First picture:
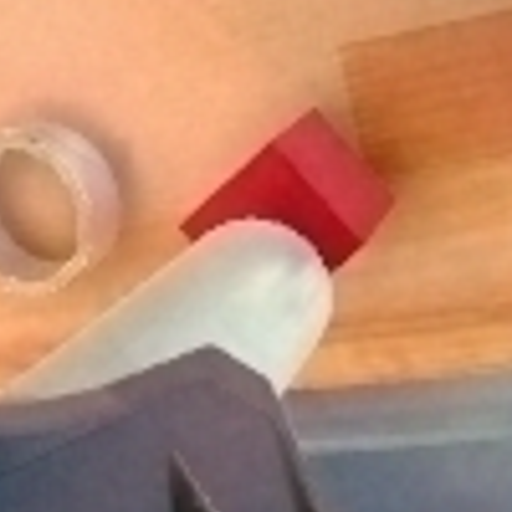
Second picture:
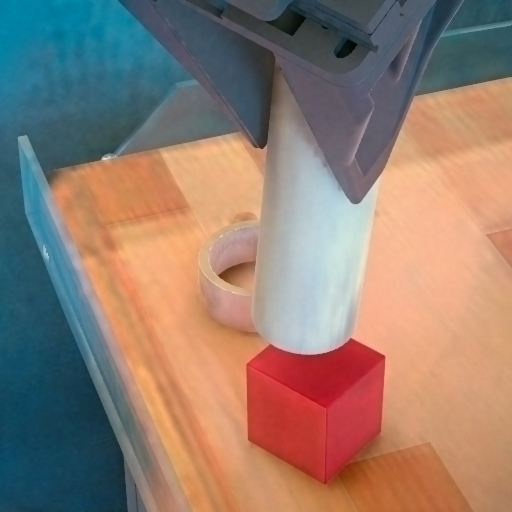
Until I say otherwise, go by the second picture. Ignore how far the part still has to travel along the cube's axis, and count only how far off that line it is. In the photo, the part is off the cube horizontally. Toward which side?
The left side
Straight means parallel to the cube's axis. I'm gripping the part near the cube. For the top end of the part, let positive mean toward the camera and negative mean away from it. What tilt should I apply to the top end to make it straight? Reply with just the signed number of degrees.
-3
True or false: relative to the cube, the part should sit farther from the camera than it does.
True
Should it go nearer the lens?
No
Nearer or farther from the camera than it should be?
nearer
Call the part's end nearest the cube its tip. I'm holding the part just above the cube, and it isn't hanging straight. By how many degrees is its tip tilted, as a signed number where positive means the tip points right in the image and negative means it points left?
-4°
